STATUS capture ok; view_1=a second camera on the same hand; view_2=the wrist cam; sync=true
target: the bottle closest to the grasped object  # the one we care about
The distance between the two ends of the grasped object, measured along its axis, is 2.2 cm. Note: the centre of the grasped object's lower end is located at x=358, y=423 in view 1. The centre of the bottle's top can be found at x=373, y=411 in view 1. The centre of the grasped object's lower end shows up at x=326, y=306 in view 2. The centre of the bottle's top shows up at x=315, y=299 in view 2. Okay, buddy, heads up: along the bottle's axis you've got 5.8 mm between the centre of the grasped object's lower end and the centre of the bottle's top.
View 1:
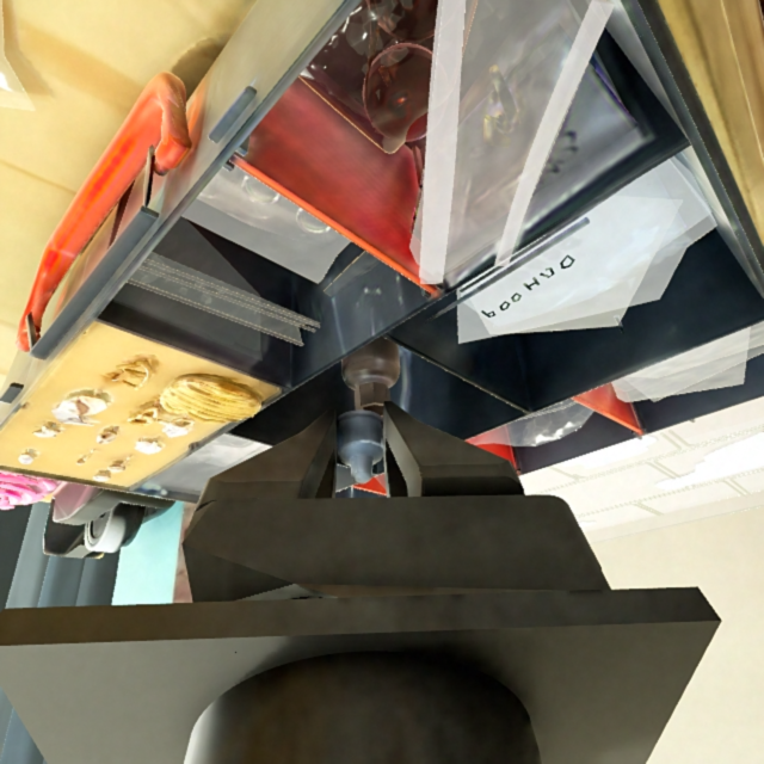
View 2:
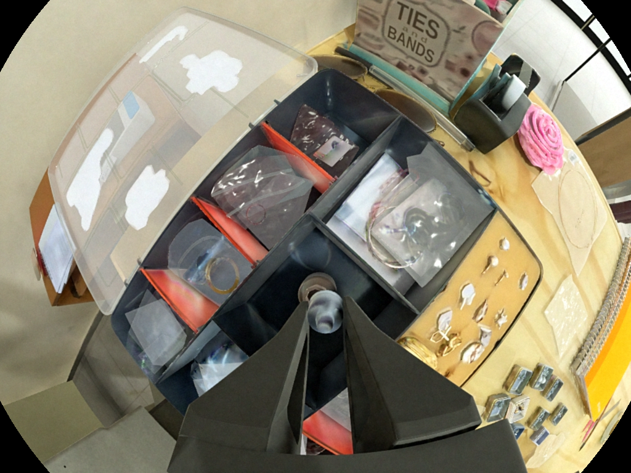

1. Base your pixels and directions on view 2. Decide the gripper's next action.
Swing the grasped object's tail end 9.5 degrees up in the image, pivoting on its leading end. Move the grasped object 5.6 mm left and 2.6 mm up in the image. Then slide it straight on.
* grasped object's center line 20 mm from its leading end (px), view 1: x=361, y=475
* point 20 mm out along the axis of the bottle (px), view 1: x=377, y=464
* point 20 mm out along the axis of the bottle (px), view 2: x=311, y=307
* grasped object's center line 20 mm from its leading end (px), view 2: x=325, y=325
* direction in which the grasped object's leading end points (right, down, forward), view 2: [0.06, -0.09, 0.99]
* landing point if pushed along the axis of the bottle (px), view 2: x=326, y=304
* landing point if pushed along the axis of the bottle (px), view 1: x=358, y=408
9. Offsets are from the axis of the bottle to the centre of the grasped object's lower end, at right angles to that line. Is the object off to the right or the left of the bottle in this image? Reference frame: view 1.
The left
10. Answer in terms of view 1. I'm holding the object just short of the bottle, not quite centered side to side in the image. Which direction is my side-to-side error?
Leftward.
